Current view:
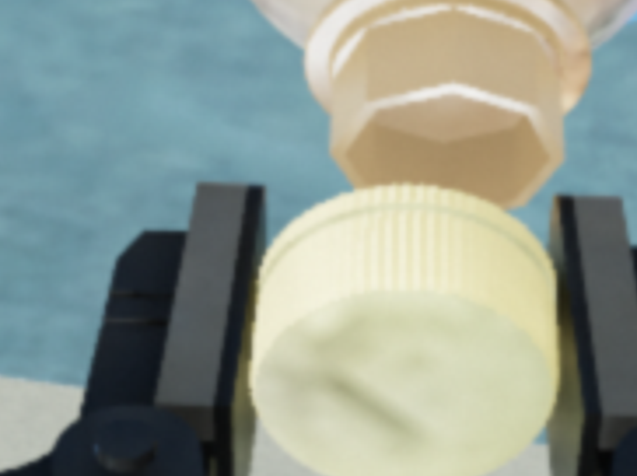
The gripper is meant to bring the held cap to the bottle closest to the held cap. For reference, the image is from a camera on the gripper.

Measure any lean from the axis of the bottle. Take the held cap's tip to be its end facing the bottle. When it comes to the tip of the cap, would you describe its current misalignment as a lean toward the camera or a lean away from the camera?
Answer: Away
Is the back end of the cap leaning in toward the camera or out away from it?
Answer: toward
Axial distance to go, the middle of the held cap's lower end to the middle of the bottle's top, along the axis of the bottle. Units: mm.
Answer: 18.8 mm
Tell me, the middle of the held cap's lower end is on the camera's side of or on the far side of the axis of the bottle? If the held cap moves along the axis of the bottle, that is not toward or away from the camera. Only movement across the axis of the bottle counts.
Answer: Camera's side
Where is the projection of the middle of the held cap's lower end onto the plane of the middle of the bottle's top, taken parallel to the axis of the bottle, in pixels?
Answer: (408, 146)
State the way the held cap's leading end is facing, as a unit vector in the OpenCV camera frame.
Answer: [-0.04, -0.69, 0.73]
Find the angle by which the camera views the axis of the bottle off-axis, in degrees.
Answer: 53.7°
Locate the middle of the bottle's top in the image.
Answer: (447, 156)
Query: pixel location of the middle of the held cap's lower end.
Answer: (407, 296)
